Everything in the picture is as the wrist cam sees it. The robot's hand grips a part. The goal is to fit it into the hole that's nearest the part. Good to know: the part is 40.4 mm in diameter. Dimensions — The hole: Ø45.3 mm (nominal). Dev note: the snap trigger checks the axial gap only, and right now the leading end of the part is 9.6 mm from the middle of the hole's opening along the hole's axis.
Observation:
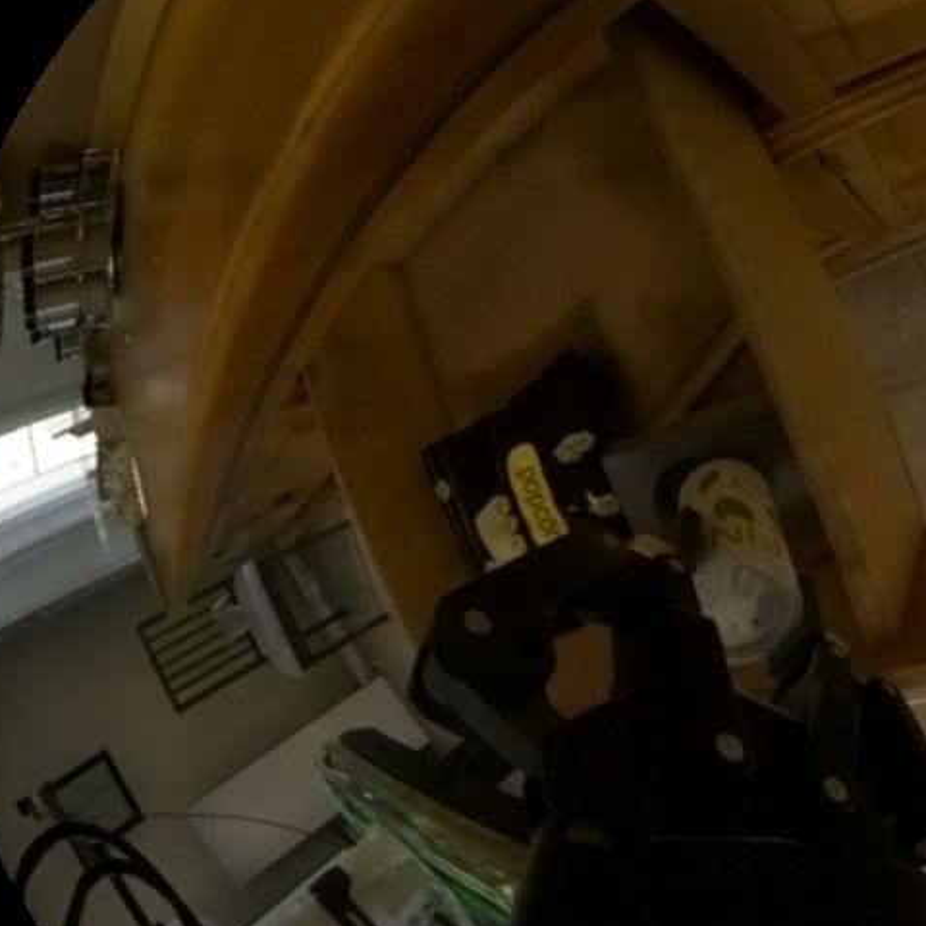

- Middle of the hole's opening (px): [699, 501]
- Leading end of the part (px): [724, 500]
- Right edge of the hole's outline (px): [746, 509]
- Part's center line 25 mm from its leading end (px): [727, 523]
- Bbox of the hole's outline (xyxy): [652, 456, 747, 542]
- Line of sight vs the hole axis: 26°
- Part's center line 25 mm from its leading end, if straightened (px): [721, 526]
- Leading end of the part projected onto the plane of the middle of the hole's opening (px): [725, 491]
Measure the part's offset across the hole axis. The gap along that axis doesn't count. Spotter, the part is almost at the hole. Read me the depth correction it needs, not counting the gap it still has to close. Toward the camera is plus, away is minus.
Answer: -7 mm
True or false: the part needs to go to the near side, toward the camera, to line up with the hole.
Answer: False
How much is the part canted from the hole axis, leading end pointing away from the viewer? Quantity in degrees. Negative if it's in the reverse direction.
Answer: 5
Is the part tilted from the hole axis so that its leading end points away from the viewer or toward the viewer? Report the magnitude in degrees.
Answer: Away, 5°
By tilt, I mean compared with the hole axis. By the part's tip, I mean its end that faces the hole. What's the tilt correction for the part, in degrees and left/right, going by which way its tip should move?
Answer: 5° right
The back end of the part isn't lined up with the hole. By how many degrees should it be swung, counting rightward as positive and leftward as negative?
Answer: -5°
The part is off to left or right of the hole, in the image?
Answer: Right
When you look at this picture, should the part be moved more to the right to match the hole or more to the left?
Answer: left
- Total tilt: 7°
